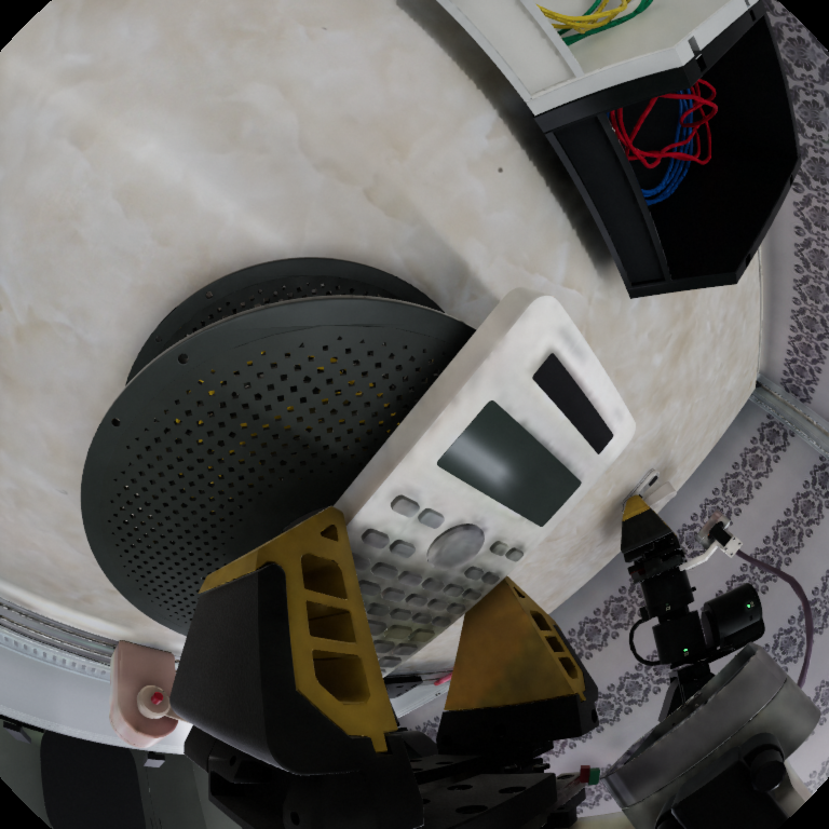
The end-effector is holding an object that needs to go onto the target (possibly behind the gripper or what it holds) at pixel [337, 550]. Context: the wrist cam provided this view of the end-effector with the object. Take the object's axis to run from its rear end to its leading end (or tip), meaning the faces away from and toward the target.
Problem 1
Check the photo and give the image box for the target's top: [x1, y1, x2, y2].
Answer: [81, 298, 548, 653]
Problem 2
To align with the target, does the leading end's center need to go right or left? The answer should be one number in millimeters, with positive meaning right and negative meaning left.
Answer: -32.2
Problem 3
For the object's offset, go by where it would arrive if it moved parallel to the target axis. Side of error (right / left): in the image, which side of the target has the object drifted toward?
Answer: Right
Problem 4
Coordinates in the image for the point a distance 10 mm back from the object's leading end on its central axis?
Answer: (436, 558)
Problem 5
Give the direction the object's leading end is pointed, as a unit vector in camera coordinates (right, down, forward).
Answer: [-0.35, -0.44, 0.83]
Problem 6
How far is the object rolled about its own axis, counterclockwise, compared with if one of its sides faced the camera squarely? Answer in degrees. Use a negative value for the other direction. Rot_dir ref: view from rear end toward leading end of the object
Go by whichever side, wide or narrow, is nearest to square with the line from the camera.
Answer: 27
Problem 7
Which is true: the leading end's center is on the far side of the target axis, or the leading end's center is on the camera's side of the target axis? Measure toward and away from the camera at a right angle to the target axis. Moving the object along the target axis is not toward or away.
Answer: Camera's side
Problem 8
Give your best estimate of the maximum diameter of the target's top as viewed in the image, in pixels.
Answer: 473
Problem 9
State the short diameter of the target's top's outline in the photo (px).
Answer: 344
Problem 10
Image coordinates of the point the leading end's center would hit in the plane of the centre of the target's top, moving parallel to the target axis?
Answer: (404, 499)
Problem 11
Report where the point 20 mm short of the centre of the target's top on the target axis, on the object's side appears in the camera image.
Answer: (350, 591)
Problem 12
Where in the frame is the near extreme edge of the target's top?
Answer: (227, 319)
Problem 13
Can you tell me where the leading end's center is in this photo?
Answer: (425, 538)
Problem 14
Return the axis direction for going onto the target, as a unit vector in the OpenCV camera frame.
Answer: [-0.37, -0.53, 0.76]
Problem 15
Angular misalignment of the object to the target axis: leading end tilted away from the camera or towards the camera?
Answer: Away
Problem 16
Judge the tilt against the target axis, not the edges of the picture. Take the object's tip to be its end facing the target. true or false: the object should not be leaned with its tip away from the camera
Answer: true
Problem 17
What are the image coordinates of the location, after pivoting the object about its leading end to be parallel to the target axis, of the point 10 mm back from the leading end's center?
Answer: (437, 560)
